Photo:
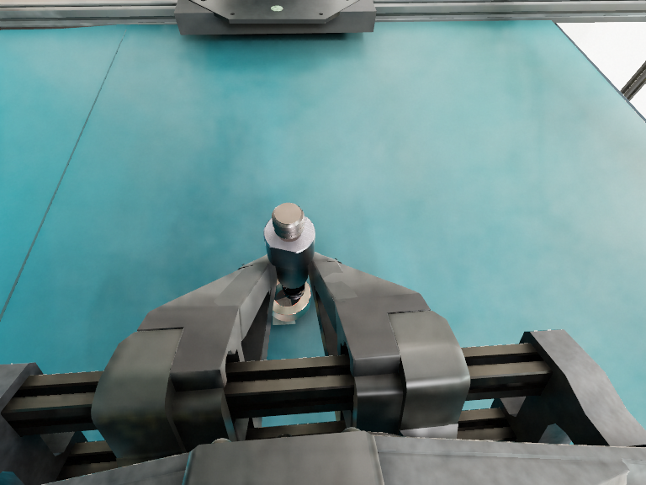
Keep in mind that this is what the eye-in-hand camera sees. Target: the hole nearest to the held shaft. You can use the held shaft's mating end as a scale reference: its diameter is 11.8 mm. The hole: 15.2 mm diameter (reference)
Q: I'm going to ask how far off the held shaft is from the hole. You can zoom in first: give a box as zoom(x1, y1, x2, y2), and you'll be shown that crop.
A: zoom(250, 240, 350, 340)
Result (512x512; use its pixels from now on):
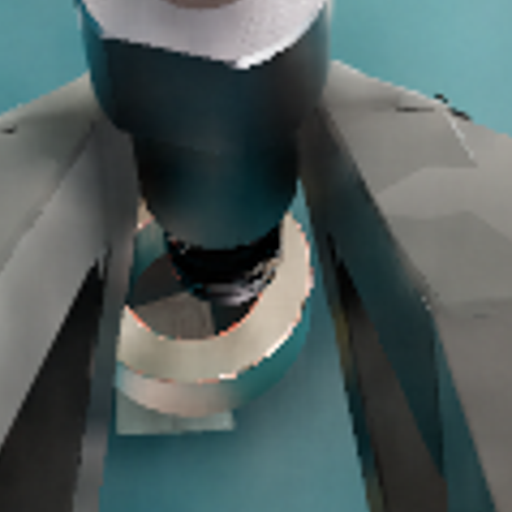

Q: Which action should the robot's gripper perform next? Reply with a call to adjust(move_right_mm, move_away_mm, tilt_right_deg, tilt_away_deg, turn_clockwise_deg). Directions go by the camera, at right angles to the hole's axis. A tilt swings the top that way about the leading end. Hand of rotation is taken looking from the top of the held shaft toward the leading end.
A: adjust(-3.7, 1.8, -1, 0, 0)

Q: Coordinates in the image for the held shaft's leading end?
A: (227,258)

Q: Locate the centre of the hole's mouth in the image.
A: (193,270)

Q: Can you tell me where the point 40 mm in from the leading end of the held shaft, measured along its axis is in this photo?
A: (211,61)

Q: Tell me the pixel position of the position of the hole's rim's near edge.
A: (201,338)

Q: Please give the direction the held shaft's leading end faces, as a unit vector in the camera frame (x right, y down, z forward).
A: [-0.04, 0.53, 0.84]

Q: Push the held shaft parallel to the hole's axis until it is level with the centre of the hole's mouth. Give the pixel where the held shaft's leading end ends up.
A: (229,281)

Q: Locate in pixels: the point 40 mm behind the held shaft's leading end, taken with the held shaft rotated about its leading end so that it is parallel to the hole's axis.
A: (206,60)
